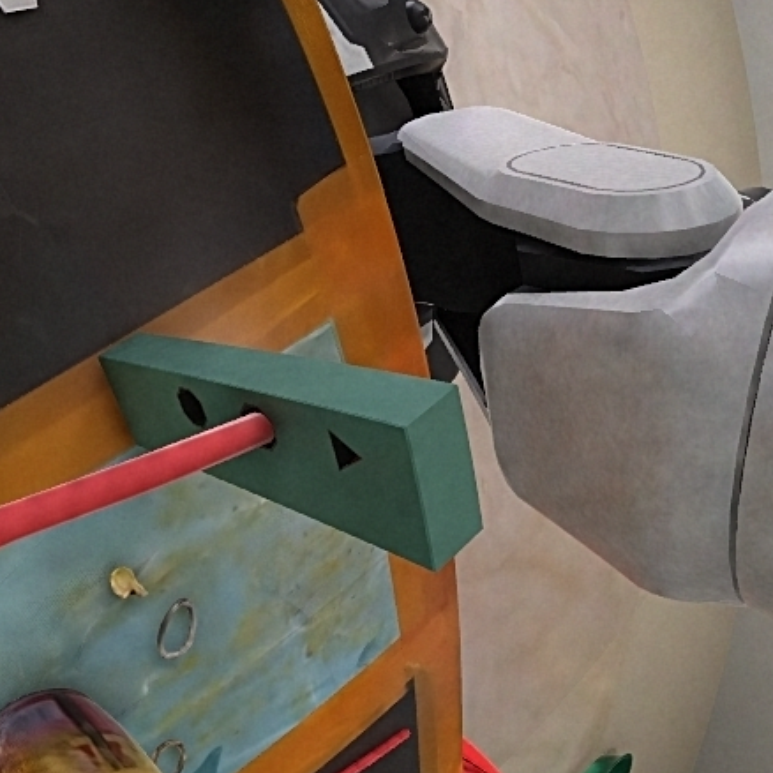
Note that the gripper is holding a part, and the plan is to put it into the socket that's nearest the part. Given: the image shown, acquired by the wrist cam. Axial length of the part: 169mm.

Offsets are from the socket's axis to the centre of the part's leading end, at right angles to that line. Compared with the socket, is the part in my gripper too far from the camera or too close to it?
It's too close to the camera.
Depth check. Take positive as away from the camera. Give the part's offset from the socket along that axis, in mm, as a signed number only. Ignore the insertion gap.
-5.1
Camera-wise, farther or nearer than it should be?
Nearer
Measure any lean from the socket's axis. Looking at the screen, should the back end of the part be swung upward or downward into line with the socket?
downward
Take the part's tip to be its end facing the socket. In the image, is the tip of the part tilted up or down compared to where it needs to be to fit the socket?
down
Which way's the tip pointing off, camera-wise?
Away from the camera.
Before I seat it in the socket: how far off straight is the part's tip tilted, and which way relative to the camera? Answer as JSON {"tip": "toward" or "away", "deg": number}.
{"tip": "away", "deg": 5}
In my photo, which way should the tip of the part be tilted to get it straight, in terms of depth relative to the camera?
Toward the camera
